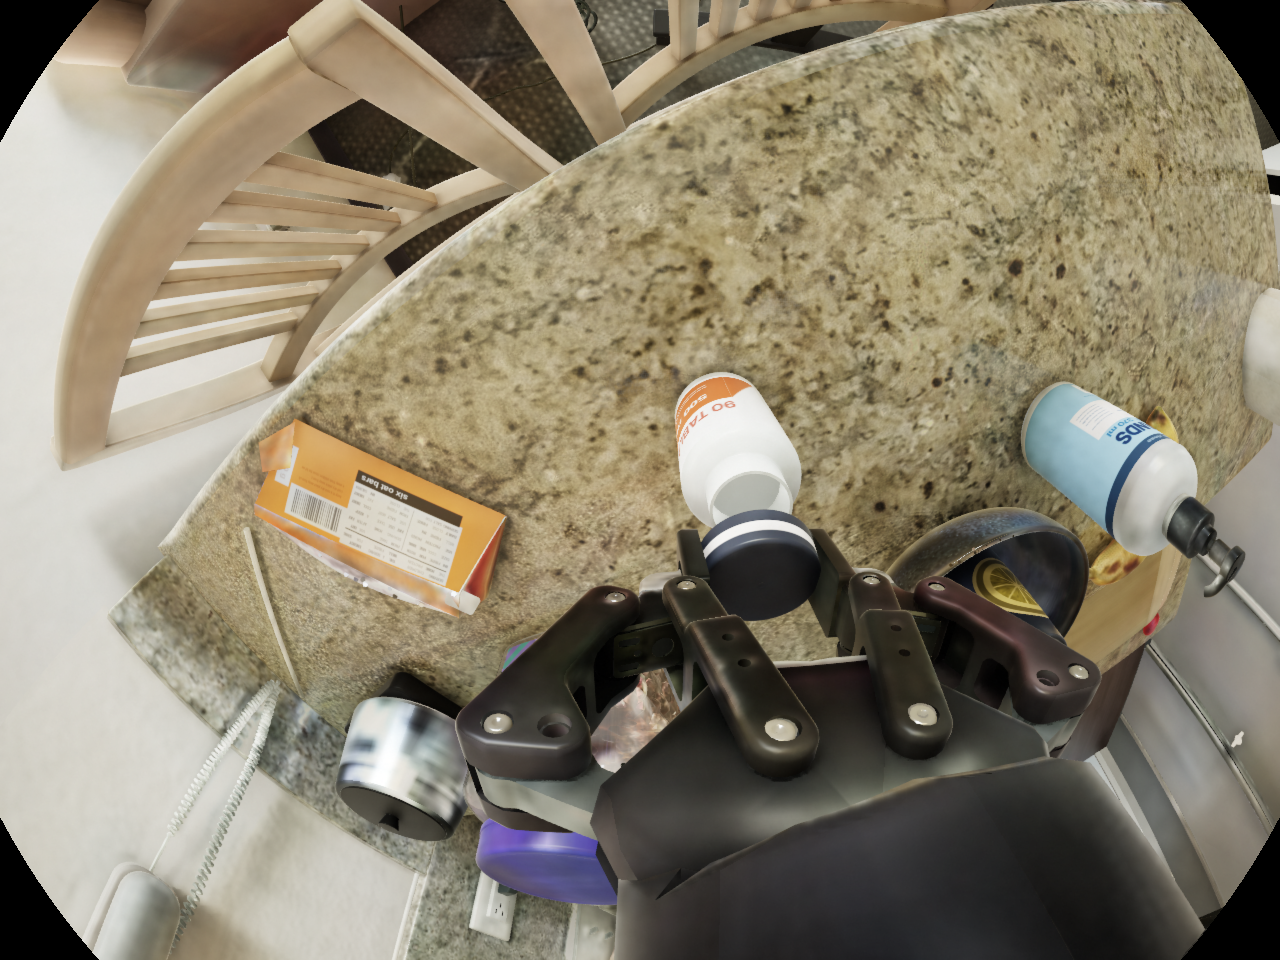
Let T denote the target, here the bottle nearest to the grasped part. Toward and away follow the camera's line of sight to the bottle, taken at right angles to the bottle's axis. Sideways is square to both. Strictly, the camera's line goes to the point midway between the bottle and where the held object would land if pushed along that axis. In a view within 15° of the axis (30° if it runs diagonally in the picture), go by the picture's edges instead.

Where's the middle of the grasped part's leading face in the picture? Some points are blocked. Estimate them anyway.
(755, 553)

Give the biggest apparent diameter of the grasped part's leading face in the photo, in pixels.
117 px

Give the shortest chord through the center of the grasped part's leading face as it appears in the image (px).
81 px

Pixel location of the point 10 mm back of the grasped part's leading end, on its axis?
(759, 575)

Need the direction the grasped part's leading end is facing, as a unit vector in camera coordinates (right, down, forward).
[0.03, -0.60, 0.80]

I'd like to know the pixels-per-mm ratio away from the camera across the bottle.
2.3

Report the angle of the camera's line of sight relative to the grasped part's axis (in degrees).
47 degrees

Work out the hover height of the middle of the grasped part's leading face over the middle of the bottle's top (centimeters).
2.19 cm

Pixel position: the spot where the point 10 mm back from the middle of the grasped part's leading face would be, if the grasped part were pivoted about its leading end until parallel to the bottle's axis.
(760, 571)

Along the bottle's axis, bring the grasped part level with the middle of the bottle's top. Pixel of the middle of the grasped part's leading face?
(745, 519)

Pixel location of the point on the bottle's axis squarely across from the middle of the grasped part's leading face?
(762, 542)

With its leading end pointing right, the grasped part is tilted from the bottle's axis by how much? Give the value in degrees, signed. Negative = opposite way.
4

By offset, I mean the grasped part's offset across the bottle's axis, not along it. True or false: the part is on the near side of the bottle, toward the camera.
False

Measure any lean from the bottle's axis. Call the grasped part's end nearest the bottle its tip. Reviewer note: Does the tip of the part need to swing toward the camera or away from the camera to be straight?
The tip needs to swing 9° away from the camera.

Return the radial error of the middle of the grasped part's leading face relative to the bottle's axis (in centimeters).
0.48 cm

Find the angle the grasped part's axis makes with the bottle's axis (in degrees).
10 degrees
